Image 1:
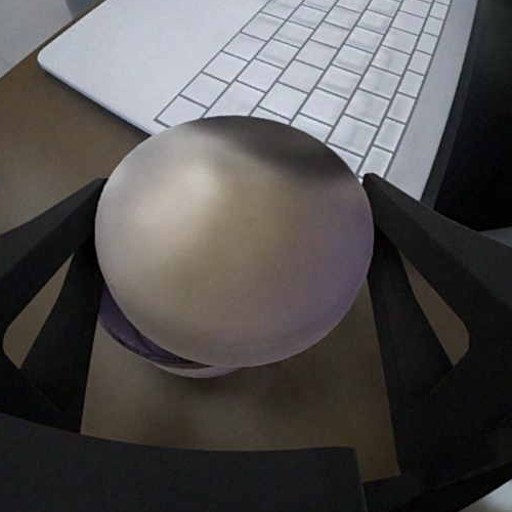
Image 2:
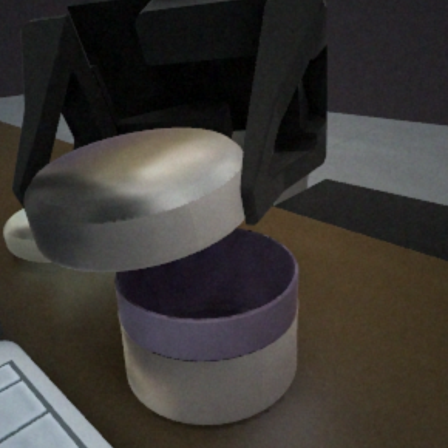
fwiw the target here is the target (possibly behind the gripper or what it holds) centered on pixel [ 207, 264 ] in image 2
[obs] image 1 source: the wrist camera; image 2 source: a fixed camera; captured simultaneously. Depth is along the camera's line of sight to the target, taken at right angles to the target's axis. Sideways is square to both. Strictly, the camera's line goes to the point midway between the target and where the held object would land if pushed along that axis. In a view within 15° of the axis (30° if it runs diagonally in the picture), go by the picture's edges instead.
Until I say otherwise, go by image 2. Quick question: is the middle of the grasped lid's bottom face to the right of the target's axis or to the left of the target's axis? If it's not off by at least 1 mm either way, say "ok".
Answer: left
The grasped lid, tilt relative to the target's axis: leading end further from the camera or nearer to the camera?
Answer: further
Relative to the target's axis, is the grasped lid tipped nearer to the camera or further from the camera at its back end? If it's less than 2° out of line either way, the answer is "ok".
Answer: nearer
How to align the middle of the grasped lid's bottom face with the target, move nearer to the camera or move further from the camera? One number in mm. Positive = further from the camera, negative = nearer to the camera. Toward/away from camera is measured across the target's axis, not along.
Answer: -5.8
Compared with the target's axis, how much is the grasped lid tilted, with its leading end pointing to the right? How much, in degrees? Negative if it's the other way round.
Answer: 6.6
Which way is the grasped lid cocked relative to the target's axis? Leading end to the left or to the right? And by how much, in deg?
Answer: right, 6.6°
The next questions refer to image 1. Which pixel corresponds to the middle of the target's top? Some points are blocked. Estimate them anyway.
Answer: (178, 265)
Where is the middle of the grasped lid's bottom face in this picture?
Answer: (234, 241)
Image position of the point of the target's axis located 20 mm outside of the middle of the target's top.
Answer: (163, 242)
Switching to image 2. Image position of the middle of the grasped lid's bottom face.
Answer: (148, 211)
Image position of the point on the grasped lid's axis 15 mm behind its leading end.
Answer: (136, 169)
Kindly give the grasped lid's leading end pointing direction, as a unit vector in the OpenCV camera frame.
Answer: [0.12, 0.83, 0.54]
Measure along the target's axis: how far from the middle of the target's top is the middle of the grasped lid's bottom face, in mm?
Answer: 19.2 mm
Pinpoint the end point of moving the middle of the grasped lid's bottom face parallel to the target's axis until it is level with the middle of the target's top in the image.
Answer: (154, 261)
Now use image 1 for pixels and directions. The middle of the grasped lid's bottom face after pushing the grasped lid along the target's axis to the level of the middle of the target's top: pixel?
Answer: (239, 264)
